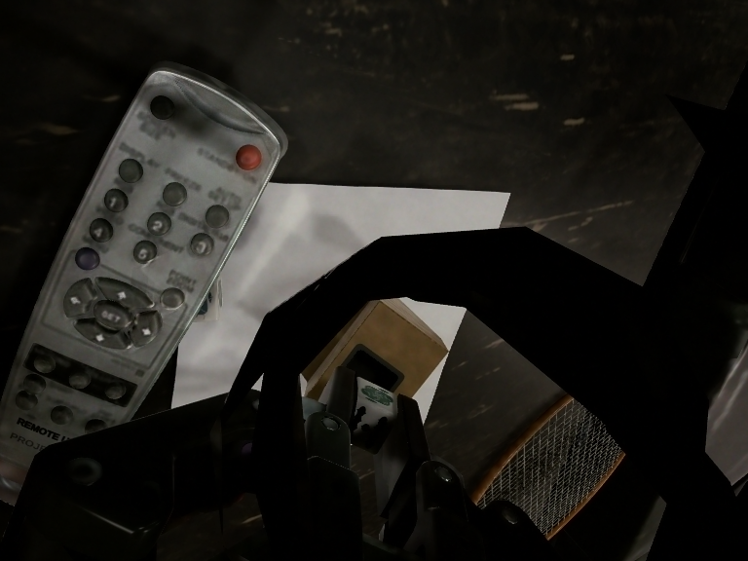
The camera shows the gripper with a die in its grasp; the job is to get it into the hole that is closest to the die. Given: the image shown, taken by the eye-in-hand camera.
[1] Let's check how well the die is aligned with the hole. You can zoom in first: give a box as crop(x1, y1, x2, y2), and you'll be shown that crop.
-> crop(270, 300, 440, 470)
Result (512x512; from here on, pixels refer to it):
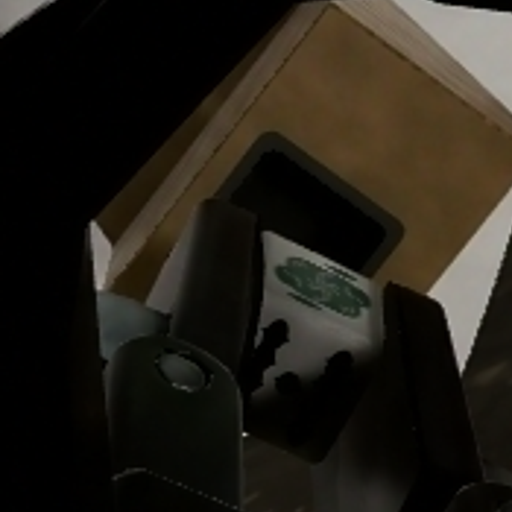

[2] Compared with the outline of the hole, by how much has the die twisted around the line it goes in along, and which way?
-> Anticlockwise, 9.2°.

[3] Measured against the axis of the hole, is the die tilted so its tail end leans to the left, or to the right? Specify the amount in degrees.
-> left, 1.5°

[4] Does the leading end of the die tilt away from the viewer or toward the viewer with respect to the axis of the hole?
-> toward

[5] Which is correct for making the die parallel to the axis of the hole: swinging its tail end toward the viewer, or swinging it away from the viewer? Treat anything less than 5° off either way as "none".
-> toward

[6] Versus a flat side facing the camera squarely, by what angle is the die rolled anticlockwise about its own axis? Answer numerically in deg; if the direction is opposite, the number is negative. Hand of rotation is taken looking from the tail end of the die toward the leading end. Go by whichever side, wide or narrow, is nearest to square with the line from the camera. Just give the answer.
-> -28.1

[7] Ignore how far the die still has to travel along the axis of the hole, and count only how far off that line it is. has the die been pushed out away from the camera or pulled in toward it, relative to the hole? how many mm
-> pulled in toward the camera, 1.6 mm

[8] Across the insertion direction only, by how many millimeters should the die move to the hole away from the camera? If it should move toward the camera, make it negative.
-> +1.6 mm

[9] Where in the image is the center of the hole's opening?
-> (285, 246)

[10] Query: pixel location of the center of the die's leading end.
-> (291, 309)

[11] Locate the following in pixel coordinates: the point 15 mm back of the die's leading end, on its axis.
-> (291, 377)

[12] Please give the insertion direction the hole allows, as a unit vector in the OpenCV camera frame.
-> [-0.03, -0.15, 0.99]

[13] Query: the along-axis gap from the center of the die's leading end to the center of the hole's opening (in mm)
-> 25.9 mm

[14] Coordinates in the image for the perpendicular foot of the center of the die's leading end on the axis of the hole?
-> (289, 322)

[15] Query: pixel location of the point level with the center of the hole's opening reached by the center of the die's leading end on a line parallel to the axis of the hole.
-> (286, 235)

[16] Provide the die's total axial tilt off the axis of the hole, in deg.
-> 6.6°
